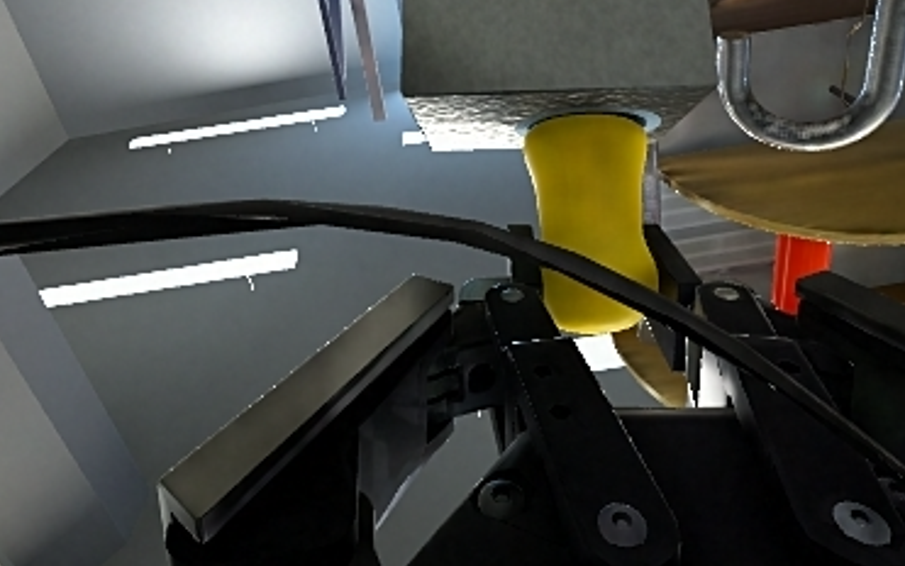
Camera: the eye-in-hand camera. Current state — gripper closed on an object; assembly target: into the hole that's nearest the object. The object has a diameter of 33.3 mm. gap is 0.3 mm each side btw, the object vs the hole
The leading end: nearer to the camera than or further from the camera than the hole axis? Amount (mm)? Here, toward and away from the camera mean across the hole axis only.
Can't tell exactly from this view: probably between 10 mm nearer and 3 mm further. A closer look or another angle would help.
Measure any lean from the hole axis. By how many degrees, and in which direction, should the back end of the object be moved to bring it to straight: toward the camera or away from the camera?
5°, away from the camera
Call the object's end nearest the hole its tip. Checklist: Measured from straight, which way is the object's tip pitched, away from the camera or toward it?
The tip is pitched 5° away from the camera.
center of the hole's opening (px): [585, 127]
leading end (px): [582, 132]
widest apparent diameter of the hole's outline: 120 px
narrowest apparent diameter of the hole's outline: 29 px
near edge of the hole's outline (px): [585, 111]
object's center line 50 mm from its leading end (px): [596, 325]
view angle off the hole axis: 76°
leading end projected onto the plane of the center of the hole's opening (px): [581, 121]
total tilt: 5°
